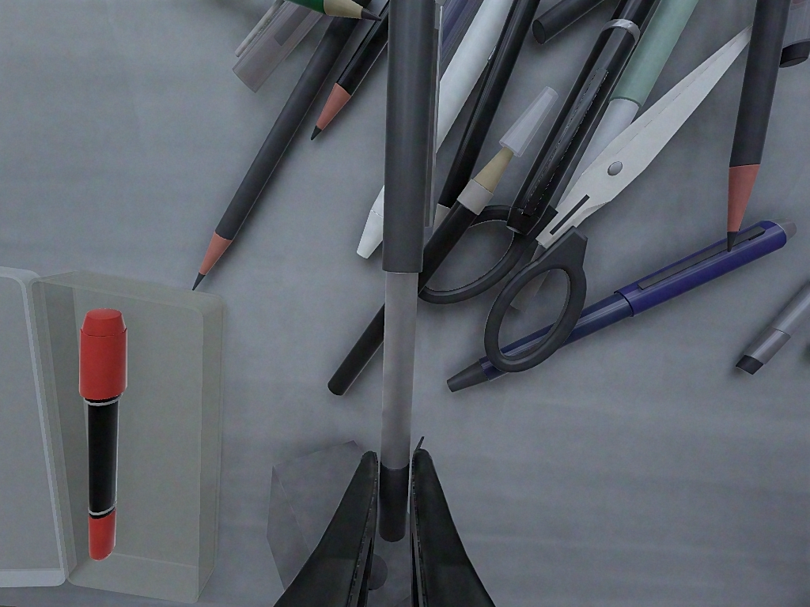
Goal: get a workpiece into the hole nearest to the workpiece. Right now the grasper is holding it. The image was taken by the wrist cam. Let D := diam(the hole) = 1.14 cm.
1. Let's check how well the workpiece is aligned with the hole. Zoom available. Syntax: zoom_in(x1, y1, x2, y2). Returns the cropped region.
zoom_in(240, 347, 500, 607)
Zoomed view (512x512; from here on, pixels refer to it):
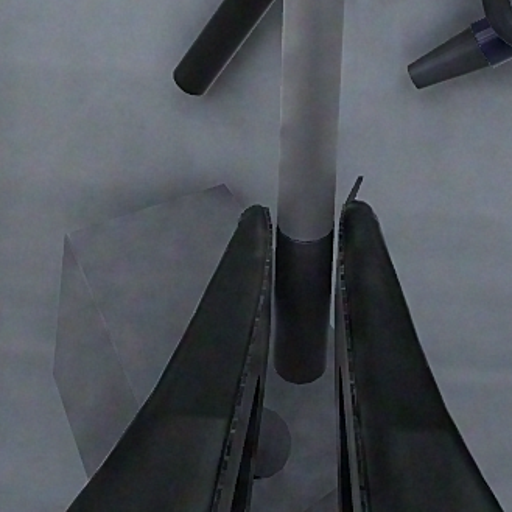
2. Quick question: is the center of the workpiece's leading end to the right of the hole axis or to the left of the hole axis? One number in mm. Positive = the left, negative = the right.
-3.9
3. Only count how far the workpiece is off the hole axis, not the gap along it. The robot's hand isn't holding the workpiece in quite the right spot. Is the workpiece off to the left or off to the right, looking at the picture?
It's off to the right.
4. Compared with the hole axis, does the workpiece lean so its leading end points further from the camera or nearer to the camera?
Nearer
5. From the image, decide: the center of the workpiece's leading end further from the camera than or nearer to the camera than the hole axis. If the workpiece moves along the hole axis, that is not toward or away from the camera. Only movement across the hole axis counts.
Nearer
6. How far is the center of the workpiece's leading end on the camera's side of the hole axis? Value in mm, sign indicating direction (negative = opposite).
+1.7
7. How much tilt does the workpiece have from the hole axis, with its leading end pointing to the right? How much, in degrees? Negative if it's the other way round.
+9
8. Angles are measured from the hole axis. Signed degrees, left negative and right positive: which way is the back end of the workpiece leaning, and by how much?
-9°
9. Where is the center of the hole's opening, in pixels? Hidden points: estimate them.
(257, 440)
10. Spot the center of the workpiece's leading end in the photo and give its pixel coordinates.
(300, 360)
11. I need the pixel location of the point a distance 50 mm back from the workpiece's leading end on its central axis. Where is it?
(312, 52)
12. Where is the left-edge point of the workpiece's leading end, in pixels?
(272, 356)
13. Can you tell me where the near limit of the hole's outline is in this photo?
(248, 478)
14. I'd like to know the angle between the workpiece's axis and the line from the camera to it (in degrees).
44°
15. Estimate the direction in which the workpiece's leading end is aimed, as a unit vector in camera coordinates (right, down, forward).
[-0.04, 0.98, 0.20]
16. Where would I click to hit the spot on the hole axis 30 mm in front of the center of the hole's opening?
(287, 297)
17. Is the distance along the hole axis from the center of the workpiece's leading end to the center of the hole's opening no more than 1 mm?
No
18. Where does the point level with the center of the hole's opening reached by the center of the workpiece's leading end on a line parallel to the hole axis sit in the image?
(278, 458)
